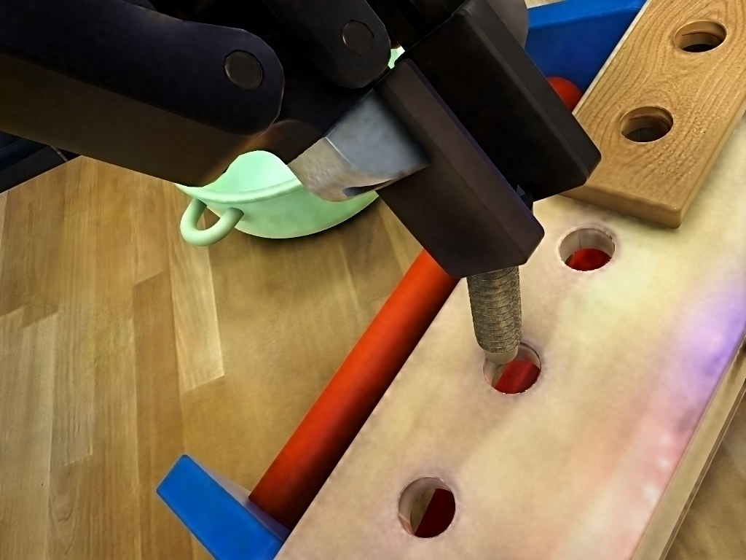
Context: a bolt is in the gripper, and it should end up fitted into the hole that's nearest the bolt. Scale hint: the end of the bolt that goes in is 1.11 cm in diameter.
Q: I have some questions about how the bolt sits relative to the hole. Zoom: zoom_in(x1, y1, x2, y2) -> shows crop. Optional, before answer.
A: zoom_in(400, 240, 610, 450)
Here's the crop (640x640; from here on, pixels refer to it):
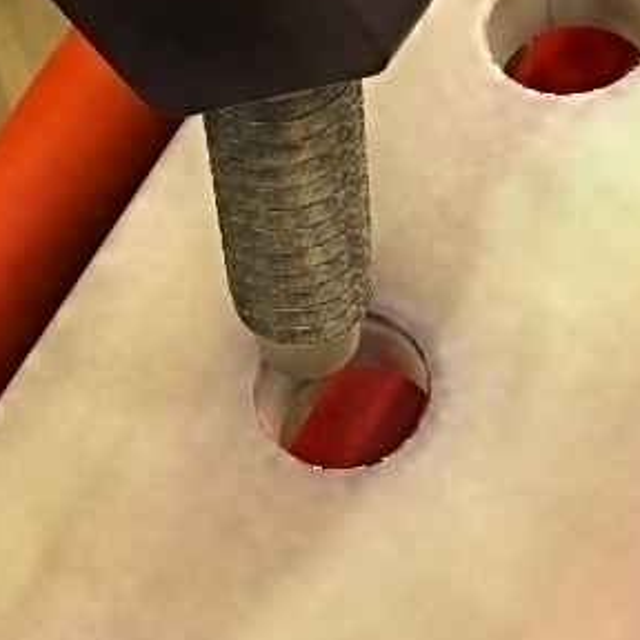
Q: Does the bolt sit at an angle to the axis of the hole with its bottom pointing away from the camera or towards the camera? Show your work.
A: If it were straight, the bolt would be seen about 28° from end-on
It's seen about 34° from end-on
Its back end leans 34 - 28 = 6° away from the camera, so its bottom points towards the camera
Answer: Towards
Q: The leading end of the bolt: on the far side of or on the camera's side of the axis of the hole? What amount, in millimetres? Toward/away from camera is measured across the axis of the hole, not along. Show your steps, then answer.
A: Bottom at (307, 340), hole at (341, 388)
Gap along the axis ≈ 6.7 mm
Pushed straight in, it lands at (320, 375)
Its miss has a component of 19.1 px away from the camera
Scale that way ≈ 10.83 px/mm
Offset = 19.1 / 10.83 = 1.8 mm
Answer: 1.8 mm to the far side
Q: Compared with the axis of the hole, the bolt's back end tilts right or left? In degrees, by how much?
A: 8° right
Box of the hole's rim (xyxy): [257, 312, 427, 467]
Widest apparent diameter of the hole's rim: 171 px
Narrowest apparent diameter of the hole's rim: 154 px
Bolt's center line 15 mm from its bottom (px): (295, 230)
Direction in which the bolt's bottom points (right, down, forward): [0.21, 0.64, 0.74]
